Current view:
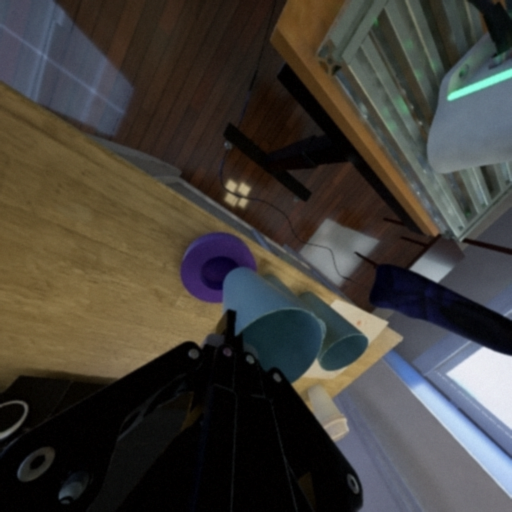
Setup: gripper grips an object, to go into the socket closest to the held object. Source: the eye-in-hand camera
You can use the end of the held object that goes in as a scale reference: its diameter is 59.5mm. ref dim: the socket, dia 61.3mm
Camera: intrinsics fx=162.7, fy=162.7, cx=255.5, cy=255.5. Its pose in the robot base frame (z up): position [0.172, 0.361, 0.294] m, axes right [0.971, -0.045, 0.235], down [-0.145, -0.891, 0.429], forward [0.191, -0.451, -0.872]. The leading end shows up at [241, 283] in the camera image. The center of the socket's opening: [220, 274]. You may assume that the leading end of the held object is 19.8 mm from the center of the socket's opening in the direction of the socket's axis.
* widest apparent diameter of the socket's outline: 41 px
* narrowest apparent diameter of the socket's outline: 34 px
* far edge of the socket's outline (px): [224, 289]
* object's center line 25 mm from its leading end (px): [245, 291]
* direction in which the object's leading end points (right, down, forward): [-0.31, -0.30, 0.90]
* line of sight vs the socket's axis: 32°
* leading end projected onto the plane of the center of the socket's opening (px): [239, 276]

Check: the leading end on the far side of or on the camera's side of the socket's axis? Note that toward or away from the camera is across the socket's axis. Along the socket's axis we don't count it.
far side

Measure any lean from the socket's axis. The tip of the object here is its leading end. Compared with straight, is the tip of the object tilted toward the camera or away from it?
The tip is tilted 7° away from the camera.

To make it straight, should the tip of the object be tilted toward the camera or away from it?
The tip should be tilted 7° toward the camera.

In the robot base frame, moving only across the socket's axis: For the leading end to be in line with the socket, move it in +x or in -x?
-x

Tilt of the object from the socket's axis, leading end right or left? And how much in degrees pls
5° left

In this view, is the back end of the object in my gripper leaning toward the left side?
No

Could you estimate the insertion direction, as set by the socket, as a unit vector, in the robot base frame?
[0.00, 0.00, -1.00]

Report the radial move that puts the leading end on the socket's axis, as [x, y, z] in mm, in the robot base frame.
[-27.8, 9.1, 0.0]

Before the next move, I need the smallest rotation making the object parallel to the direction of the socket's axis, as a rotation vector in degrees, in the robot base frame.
[7, -5, 0]
